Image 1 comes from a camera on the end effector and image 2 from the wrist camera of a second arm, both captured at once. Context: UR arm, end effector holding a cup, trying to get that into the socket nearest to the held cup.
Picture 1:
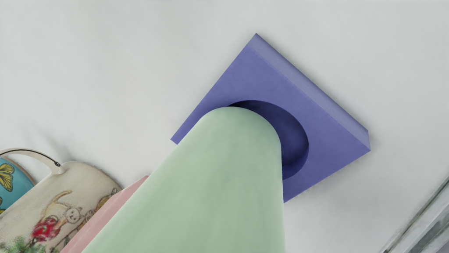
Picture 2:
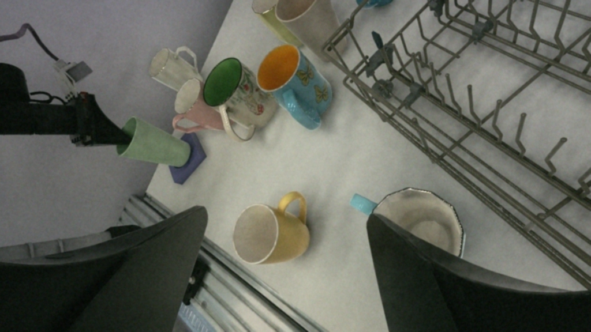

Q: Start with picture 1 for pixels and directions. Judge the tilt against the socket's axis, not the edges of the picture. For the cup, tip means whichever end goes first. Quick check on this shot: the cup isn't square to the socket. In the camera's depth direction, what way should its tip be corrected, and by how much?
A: Toward the camera, 2°
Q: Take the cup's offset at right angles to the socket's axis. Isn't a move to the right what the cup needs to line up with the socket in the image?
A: Yes
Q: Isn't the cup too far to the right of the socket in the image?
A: No
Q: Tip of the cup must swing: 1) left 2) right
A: 2
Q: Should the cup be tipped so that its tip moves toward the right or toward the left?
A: Its tip should move toward the right.
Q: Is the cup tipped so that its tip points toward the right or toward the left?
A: Its tip points toward the left.
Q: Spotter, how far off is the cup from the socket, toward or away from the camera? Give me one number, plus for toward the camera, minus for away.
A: -4.5 mm
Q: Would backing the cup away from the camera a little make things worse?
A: Yes
